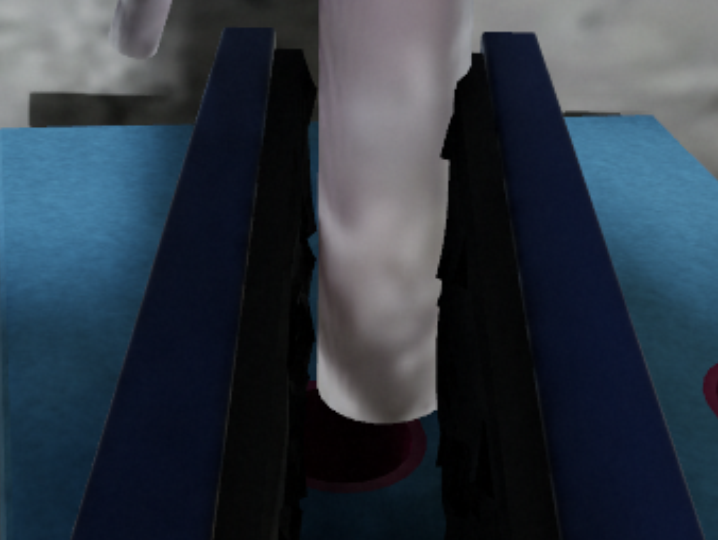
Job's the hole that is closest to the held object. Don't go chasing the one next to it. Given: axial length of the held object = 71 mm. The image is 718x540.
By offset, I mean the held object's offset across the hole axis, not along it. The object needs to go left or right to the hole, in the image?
Left
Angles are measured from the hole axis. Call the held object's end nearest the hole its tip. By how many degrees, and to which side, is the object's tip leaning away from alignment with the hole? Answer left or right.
5 degrees, right
